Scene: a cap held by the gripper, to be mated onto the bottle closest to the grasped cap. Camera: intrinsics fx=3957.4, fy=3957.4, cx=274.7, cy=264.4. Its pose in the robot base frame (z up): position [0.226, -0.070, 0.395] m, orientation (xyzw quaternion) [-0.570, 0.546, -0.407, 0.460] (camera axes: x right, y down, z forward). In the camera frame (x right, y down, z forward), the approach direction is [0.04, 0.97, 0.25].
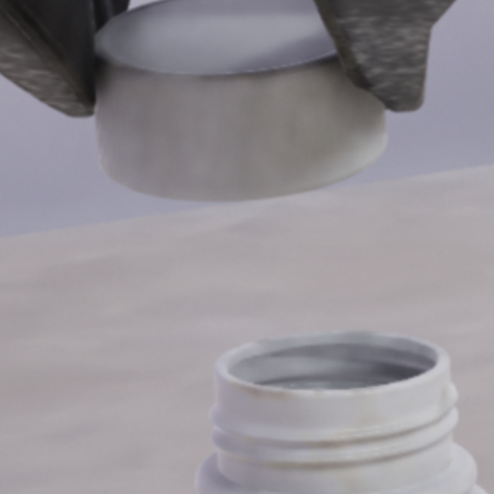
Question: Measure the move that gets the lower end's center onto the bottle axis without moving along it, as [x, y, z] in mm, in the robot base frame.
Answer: [11.2, -7.3, 0.0]

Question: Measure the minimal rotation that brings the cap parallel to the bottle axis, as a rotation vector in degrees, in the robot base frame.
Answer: [1, 7, 0]

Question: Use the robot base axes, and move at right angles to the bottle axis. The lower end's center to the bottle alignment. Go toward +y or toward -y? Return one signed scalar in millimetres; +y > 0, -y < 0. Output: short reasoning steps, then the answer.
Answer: Move to the right ≈ 8.2 mm, along [0.08, -1.00, 0.00]
Move further from the camera ≈ 10.6 mm, along [1.00, 0.08, 0.00]
y: 8.2 × -1.0 + 10.6 × 0.08 = -7.4 mm
Answer: -7.4

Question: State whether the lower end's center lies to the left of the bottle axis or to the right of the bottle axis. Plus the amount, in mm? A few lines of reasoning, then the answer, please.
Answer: Lower end at (242, 151), bottle at (331, 360)
Gap along the axis ≈ 24.8 mm
Pushed straight on, it lands at (252, 392)
Its miss has a component of 80.1 px to the left
Scale that way ≈ 9.82 px/mm
Offset = 80.1 / 9.82 = 8.2 mm
Answer: 8.2 mm left

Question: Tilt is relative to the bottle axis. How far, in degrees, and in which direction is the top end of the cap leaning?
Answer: 2° to the left

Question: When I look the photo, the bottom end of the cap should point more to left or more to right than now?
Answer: left

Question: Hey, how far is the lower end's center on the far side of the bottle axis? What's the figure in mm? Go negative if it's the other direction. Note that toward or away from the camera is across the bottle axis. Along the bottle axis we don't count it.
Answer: -10.6

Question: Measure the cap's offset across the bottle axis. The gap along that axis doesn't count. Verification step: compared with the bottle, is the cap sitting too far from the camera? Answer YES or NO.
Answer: NO

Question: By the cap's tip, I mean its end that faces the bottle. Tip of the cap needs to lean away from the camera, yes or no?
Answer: No

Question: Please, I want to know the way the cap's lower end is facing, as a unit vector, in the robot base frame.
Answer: [0.12, -0.02, -0.99]

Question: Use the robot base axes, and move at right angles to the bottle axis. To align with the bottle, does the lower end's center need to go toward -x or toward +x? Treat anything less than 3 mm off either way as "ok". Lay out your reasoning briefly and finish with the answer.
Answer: Move to the right ≈ 8.2 mm, along [0.08, -1.00, 0.00]
Move further from the camera ≈ 10.6 mm, along [1.00, 0.08, 0.00]
x: 8.2 × 0.08 + 10.6 × 1.0 = 11.3 mm
Answer: +x
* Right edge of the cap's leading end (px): (387, 141)
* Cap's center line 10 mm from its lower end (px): (235, 55)
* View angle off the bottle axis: 74 degrees
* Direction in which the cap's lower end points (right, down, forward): [0.07, 0.93, 0.36]
